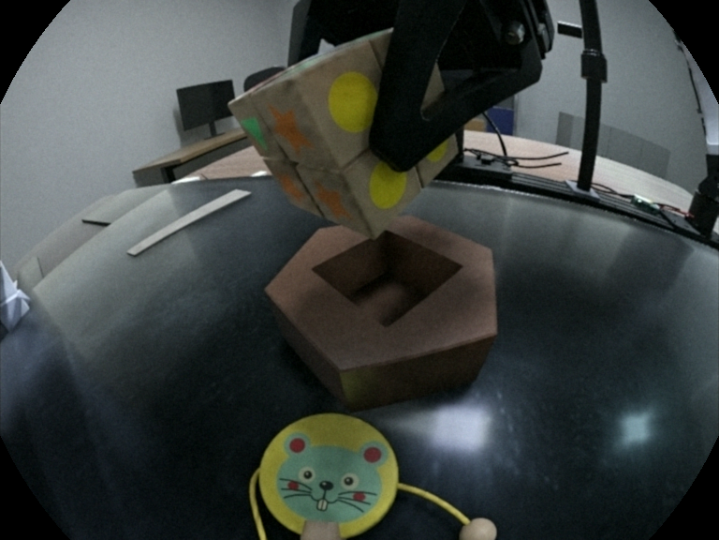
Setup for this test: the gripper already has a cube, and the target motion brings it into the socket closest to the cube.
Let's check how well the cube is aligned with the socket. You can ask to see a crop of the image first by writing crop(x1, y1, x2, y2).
crop(170, 40, 580, 450)
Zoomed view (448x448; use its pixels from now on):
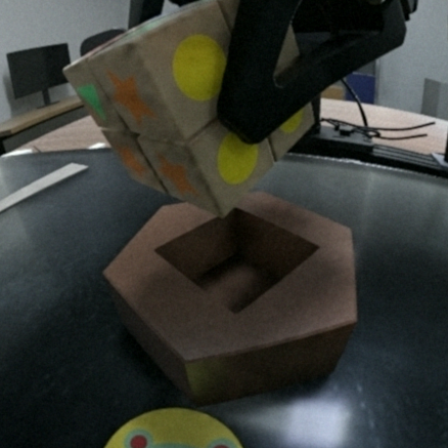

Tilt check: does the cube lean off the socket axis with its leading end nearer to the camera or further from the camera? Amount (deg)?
Further, 14 degrees

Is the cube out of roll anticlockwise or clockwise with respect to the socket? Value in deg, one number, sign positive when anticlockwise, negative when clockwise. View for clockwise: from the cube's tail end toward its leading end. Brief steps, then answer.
Across its leading end, its midline runs from (169, 197) to (260, 117)
Matched to the socket, that would run from (168, 197) to (261, 117)
So it's rolled about 1° anticlockwise
Final answer: 1

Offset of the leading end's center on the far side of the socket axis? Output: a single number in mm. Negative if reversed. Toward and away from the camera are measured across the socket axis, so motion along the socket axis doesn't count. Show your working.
Leading end at (219, 152), socket at (236, 248)
Gap along the axis ≈ 43.4 mm
Pushed straight in, it lands at (225, 251)
Its miss has a component of 2.5 px nearer to the camera
Scale that way ≈ 1.41 px/mm
Offset = 2.5 / 1.41 = 1.8 mm
Final answer: -1.8

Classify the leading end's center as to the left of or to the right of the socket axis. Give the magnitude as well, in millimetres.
Left, 5.0 mm

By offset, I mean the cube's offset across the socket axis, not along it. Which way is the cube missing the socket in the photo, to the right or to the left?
It's missing it to the left.

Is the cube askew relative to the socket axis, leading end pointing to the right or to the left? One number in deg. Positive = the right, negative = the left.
16

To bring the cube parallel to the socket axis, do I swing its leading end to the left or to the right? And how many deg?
Left, 16 degrees

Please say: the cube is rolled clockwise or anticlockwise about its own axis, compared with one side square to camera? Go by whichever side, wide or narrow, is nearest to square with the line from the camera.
Anticlockwise
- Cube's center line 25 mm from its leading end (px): (192, 89)
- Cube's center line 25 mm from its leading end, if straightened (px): (214, 81)
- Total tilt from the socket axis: 21 degrees
